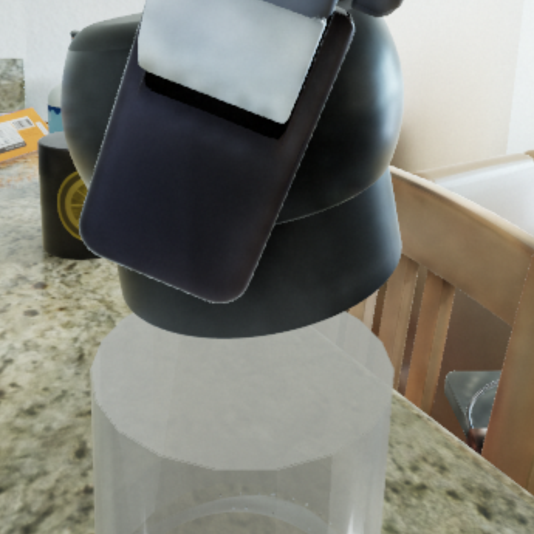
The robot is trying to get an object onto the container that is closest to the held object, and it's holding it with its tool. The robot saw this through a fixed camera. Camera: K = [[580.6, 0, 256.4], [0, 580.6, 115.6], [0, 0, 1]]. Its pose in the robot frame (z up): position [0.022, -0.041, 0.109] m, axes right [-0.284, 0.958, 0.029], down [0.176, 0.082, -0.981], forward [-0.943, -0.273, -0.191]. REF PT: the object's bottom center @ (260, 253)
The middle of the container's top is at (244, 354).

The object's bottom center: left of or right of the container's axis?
right

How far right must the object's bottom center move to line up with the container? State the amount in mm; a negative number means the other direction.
-2.1

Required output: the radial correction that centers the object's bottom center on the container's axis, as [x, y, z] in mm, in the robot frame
[19.2, 3.3, 0.0]

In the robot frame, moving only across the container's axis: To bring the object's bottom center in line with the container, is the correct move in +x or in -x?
+x

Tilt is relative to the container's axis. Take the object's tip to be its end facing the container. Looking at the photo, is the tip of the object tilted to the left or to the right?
To the right.

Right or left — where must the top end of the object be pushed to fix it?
It must be pushed to the right.

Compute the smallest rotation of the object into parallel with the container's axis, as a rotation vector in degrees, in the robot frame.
[-9, -6, 0]

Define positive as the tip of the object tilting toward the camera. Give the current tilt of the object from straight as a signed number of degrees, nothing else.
-3

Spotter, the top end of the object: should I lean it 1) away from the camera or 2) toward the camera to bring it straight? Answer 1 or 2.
1

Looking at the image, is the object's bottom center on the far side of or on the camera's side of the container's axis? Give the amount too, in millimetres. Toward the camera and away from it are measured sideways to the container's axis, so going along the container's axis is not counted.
19.4 mm to the far side

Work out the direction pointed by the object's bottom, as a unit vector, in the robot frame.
[-0.10, 0.16, -0.98]

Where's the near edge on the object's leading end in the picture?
(261, 338)

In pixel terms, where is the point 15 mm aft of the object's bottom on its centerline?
(246, 172)

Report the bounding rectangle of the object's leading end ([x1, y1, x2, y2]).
[121, 198, 401, 340]

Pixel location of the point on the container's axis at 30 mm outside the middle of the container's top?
(249, 149)

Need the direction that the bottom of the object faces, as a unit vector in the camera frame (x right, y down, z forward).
[0.15, 0.96, 0.24]

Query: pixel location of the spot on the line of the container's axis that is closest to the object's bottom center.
(245, 312)

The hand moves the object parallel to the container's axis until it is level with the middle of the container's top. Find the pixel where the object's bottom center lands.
(259, 288)
